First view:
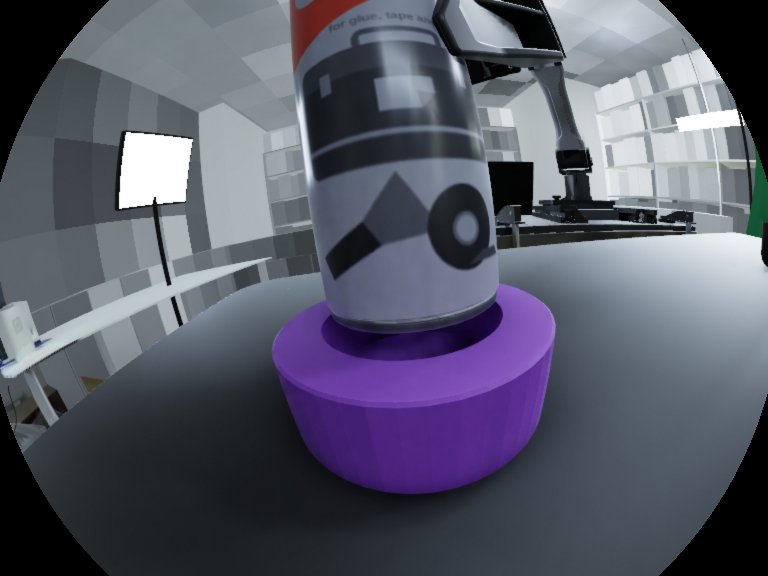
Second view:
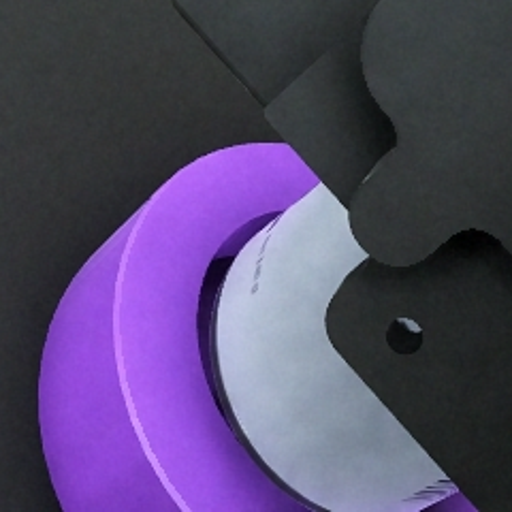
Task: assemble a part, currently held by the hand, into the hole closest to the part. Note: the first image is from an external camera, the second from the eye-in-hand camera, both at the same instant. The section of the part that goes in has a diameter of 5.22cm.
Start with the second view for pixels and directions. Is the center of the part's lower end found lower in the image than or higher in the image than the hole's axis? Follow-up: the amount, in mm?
Lower, 2.9 mm
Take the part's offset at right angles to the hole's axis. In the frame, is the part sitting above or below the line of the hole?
Below
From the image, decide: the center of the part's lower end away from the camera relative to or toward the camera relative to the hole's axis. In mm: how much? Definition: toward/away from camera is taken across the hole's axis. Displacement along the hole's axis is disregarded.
Toward, 3.8 mm
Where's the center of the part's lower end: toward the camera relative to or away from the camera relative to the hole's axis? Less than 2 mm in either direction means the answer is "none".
Toward
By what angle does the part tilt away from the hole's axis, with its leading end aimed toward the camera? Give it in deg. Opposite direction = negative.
1
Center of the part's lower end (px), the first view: (413, 298)
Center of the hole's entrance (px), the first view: (411, 313)
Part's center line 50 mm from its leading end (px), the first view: (390, 135)
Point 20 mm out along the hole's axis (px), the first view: (403, 246)
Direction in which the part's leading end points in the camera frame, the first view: [0.15, 0.96, 0.25]
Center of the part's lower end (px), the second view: (338, 366)
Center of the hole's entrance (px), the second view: (333, 348)
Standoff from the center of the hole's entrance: 3.0 mm
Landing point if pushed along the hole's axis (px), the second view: (328, 373)
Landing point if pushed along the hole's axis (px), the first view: (414, 307)
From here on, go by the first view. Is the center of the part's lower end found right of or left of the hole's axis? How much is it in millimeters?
Right, 1.3 mm
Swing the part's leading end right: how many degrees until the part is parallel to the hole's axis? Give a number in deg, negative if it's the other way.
-1
